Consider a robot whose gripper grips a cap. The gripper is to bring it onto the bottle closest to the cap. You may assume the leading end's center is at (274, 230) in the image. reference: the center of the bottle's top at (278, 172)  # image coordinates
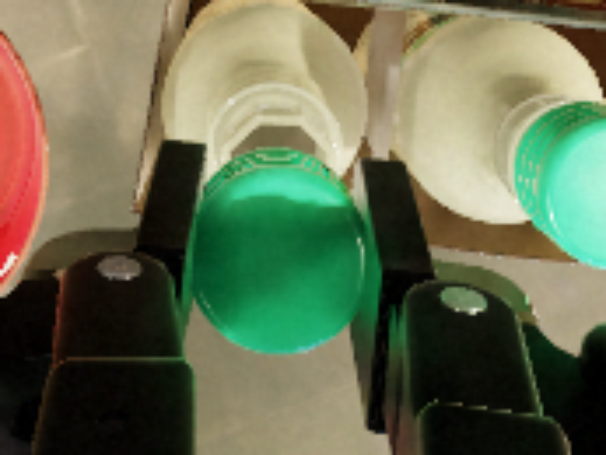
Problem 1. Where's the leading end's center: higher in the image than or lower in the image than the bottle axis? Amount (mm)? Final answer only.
lower, 5.8 mm

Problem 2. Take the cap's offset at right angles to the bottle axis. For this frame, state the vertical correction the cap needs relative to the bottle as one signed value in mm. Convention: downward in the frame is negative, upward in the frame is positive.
+5.8 mm
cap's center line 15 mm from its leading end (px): (279, 258)
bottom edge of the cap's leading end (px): (274, 315)
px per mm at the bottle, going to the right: 6.0

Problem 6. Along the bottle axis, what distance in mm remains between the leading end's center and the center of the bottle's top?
Can't tell exactly when looking along the axis: about 0 to 16 mm. A side view would help.
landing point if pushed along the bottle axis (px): (271, 208)
